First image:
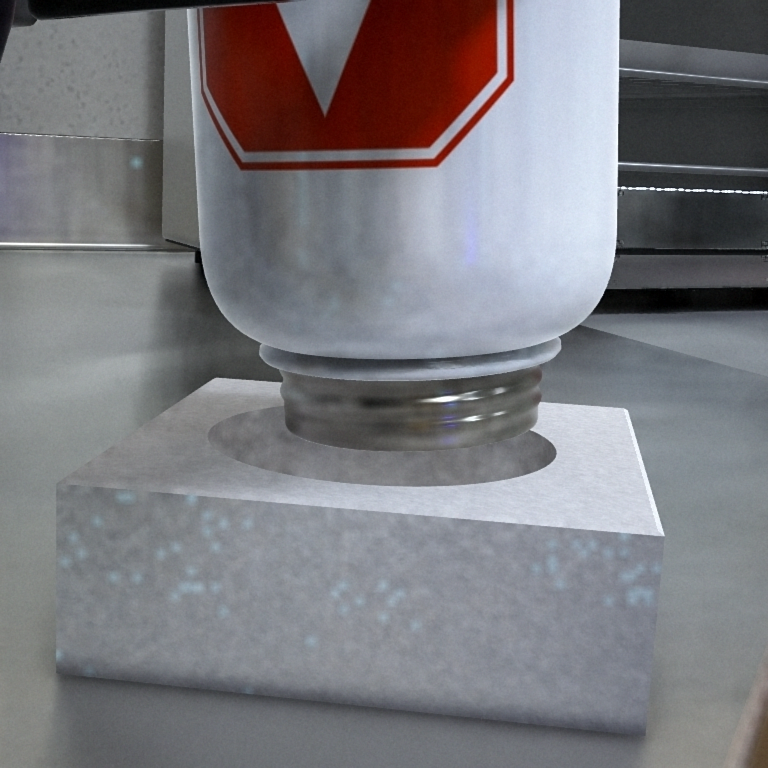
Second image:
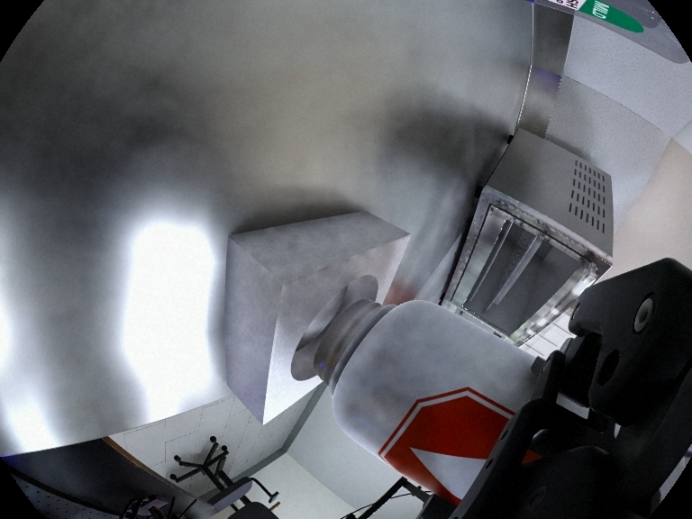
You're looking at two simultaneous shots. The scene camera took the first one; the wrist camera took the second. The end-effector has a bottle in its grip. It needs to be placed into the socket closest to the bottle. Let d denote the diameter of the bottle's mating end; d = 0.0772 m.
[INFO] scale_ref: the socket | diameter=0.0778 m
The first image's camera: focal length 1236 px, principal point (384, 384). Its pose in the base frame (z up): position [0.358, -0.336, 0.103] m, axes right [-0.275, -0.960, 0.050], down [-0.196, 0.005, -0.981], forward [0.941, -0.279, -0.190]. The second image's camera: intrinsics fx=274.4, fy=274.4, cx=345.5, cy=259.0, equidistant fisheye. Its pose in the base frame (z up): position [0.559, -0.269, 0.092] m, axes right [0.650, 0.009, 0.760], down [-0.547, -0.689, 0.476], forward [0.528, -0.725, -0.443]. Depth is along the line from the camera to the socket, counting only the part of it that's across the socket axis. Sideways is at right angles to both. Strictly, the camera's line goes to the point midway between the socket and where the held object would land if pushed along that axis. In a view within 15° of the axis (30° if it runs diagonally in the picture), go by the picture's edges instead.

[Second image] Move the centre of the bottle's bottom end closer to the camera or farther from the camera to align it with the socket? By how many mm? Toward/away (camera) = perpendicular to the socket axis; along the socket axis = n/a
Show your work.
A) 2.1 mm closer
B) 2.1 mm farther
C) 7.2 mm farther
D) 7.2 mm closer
The second image: leading end at (345, 338), socket at (338, 331)
The first image: leading end at (411, 420), socket at (382, 438)
Let g be the gap along the axis, d the offset away from the second image's camera, and s the offset downward in the second image
s ≈ 1.2 mm
In the second image it looks 5.8 mm out along the axis: 0.95 g + 0.32 d = 5.8
In the first image it looks 6.4 mm across the axis (right is positive): 0.79 d + 0.62 s = 6.4
Solving: g = 3.7 mm, d = 7.2 mm
=> D
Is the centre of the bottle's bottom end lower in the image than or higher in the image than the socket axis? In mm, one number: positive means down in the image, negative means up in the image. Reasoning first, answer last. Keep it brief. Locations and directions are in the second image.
Leading end at (345, 338), socket at (338, 331)
Gap along the axis ≈ 3.7 mm
Pushed straight in, it lands at (340, 334)
Its miss has a component of 1.9 px down in the image
Scale that way ≈ 1.63 px/mm
Offset = 1.9 / 1.63 = 1.2 mm
=> 1.2
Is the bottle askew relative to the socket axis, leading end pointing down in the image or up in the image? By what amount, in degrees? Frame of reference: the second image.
down, 2°
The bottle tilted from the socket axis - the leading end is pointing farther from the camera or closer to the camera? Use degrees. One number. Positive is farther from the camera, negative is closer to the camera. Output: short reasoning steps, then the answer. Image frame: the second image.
If it were straight, the bottle would be seen about 73° from end-on
It's seen about 69° from end-on
Its tail end leans 73 - 69 = 4° closer to the camera, so its leading end points farther from the camera
=> 4
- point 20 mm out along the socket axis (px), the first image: (386, 351)
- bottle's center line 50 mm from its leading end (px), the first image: (406, 198)
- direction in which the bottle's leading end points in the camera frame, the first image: [0.03, 0.98, 0.20]
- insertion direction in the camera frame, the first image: [-0.05, 0.98, 0.19]
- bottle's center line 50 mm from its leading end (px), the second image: (413, 383)
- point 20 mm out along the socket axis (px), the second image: (365, 350)
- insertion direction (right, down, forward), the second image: [-0.76, -0.48, 0.44]
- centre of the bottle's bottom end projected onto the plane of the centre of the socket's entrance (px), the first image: (410, 436)
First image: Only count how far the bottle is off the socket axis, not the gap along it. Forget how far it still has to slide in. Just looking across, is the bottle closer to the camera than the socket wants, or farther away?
farther away
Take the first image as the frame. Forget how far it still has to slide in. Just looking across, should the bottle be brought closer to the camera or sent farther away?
closer
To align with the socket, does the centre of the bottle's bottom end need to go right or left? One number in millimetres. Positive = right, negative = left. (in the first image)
-6.3
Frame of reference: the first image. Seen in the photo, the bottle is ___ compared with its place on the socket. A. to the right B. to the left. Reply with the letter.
A
